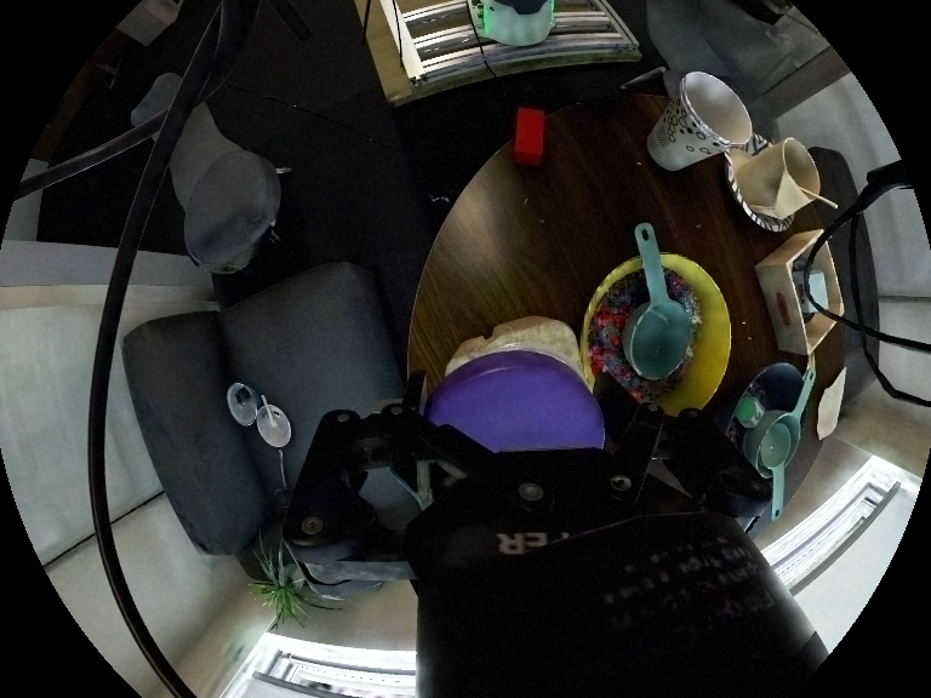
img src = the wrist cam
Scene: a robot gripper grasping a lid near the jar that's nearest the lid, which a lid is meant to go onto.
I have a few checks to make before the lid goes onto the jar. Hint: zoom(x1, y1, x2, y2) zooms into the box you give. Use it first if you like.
zoom(360, 280, 640, 560)
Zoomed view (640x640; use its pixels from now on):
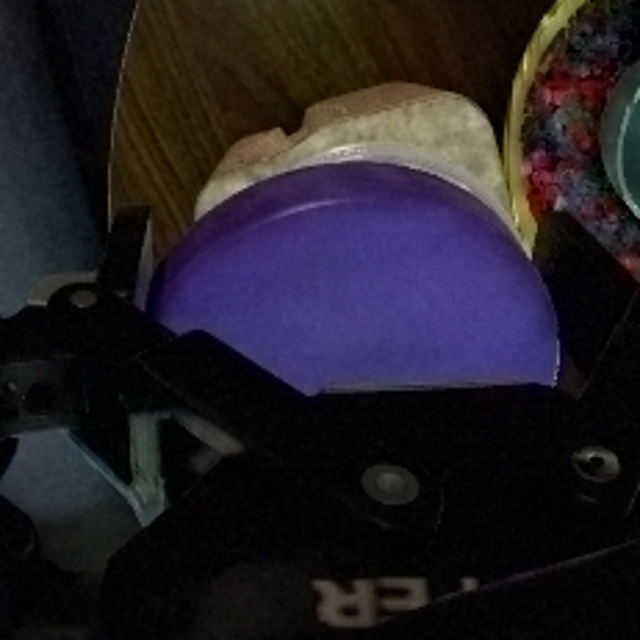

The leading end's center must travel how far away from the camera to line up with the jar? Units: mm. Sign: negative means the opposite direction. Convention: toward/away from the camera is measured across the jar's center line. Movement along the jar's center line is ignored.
+5.1

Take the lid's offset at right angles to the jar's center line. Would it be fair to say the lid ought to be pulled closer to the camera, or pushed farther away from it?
pushed

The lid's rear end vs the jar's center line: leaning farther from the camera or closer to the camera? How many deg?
farther, 14.4 degrees

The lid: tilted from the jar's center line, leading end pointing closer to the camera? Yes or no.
yes

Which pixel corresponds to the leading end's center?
(342, 358)

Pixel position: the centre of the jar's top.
(384, 309)

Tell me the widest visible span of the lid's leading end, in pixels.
409 px

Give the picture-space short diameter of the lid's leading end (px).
335 px

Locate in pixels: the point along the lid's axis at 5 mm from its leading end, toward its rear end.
(346, 371)

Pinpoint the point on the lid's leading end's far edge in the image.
(382, 494)

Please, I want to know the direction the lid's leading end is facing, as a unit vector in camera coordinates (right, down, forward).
[-0.03, -0.36, 0.93]

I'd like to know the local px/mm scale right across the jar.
3.6

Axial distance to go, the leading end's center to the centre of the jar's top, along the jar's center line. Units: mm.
37.5 mm

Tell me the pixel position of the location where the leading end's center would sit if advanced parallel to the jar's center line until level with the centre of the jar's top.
(333, 306)

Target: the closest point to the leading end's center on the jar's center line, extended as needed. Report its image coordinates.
(403, 362)
